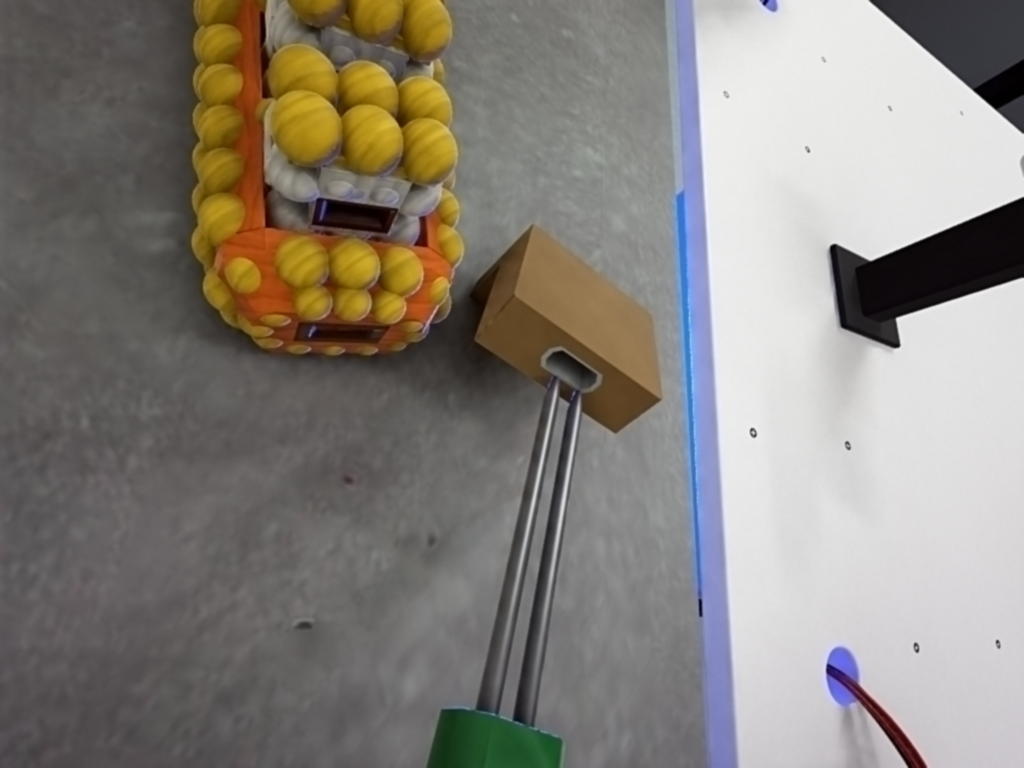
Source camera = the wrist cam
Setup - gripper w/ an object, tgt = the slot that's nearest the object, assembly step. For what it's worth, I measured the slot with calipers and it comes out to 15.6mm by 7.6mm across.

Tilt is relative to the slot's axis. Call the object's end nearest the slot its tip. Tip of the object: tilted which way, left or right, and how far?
4° to the right

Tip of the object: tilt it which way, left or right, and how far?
4° to the left

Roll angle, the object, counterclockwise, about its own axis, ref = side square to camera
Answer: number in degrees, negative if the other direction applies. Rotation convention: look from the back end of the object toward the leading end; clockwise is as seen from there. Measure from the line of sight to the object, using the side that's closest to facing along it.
-31

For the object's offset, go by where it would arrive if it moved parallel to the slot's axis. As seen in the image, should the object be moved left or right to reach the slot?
Right

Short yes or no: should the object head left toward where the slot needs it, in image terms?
No

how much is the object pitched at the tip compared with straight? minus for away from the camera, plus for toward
+9°

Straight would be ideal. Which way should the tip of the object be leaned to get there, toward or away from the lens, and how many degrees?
Away from the lens, 9°

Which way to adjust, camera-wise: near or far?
Near.

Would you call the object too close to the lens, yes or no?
No

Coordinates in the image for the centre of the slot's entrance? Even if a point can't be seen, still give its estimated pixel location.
(571, 370)

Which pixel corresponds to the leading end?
(567, 384)

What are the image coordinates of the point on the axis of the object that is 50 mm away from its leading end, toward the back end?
(536, 553)

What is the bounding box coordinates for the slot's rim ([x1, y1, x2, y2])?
[545, 350, 597, 389]

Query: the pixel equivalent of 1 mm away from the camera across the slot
2.8

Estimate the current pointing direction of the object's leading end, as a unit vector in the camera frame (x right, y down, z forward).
[0.21, -0.74, 0.64]

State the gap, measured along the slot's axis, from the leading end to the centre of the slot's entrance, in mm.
1 mm

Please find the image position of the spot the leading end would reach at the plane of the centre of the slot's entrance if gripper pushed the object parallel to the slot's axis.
(567, 381)

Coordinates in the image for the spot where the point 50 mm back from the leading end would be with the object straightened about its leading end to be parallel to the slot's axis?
(553, 536)
